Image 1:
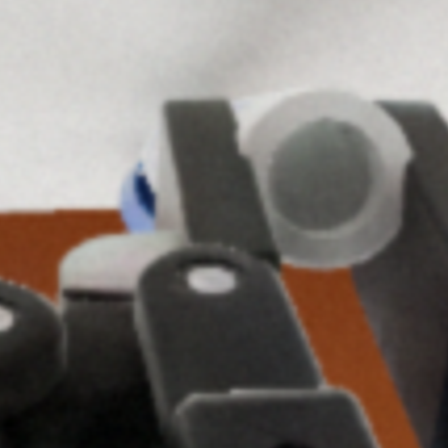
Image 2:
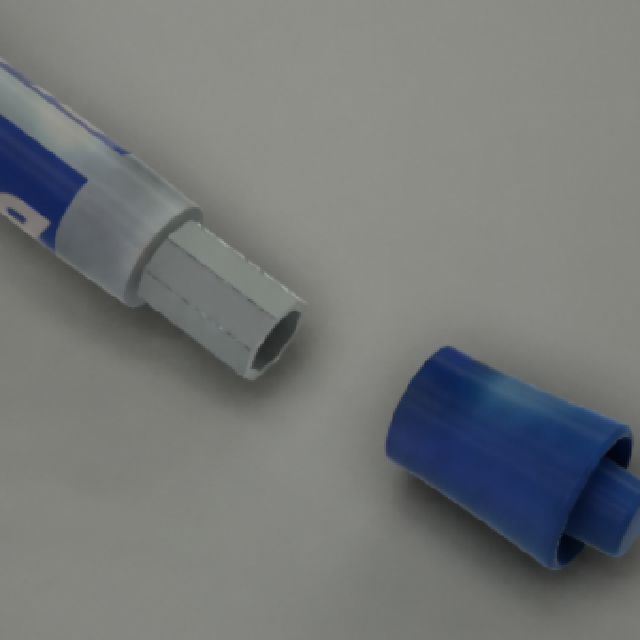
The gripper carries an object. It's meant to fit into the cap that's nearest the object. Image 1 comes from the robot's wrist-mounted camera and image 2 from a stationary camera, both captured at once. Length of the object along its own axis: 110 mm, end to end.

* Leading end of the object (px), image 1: [179, 157]
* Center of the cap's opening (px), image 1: [177, 183]
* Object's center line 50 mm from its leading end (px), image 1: [227, 164]
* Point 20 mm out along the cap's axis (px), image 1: [187, 166]
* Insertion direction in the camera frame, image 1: [0.01, 0.14, 0.99]
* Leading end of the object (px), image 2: [276, 340]
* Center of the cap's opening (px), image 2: [421, 404]
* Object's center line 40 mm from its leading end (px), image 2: [47, 169]
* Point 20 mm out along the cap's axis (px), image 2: [289, 330]
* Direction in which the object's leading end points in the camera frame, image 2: [0.76, 0.55, -0.35]
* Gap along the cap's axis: 21 mm
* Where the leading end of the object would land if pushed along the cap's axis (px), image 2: [414, 419]
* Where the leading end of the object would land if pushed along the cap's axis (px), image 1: [169, 176]

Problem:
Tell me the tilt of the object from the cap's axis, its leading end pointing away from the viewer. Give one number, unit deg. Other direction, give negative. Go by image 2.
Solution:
7.6

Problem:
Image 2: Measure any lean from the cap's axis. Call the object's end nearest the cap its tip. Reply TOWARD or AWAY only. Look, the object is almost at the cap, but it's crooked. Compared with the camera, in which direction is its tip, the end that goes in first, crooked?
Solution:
AWAY

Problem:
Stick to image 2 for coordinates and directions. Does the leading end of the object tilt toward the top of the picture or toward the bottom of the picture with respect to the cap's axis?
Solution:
Down

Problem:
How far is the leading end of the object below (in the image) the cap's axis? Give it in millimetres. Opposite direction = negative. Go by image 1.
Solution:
-1

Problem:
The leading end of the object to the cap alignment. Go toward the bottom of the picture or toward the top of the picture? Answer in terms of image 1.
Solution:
Down
